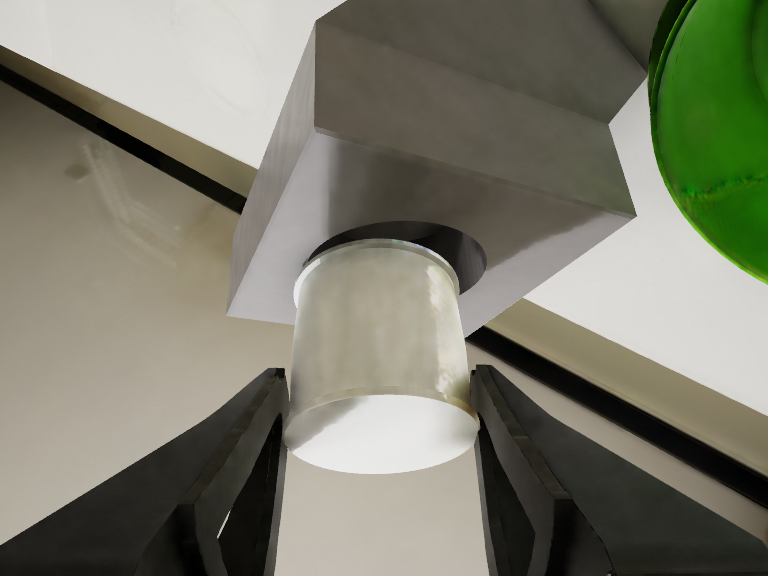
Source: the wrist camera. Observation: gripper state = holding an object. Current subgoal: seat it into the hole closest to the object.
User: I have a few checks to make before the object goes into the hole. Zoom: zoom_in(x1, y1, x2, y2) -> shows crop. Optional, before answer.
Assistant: zoom_in(150, 60, 580, 490)
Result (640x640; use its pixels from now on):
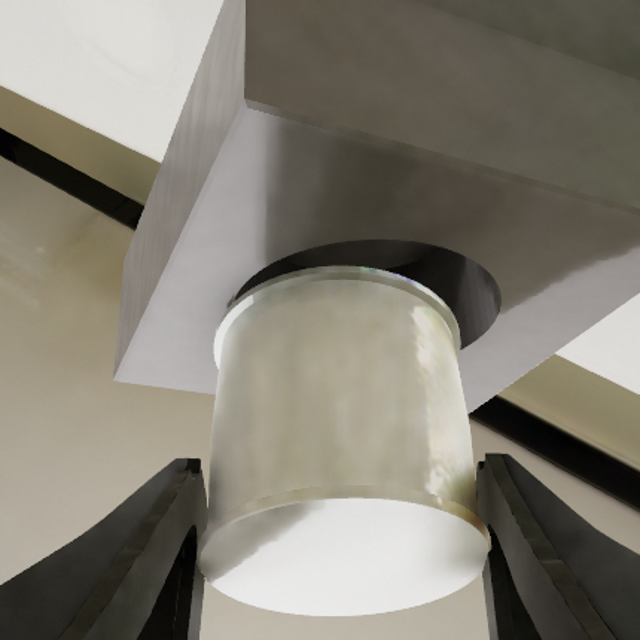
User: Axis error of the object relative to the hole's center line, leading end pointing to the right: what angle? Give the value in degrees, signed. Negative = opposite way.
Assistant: 0
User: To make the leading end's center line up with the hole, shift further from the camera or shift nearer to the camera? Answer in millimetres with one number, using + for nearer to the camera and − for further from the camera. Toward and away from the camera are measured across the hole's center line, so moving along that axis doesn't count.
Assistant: 4.0
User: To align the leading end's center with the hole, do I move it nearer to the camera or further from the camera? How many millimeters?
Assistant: nearer, 4.0 mm
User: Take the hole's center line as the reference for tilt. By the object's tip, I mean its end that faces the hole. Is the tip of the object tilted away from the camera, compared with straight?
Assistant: Yes
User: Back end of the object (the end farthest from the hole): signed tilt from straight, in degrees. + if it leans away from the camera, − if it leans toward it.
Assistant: -10°
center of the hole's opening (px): [366, 316]
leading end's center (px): [337, 347]
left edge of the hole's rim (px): [232, 323]
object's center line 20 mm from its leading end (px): [340, 433]
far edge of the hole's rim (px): [367, 374]
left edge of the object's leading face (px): [216, 353]
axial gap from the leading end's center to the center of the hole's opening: 4.4 mm
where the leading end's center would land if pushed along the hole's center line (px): [336, 328]
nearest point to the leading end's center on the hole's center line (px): [367, 336]
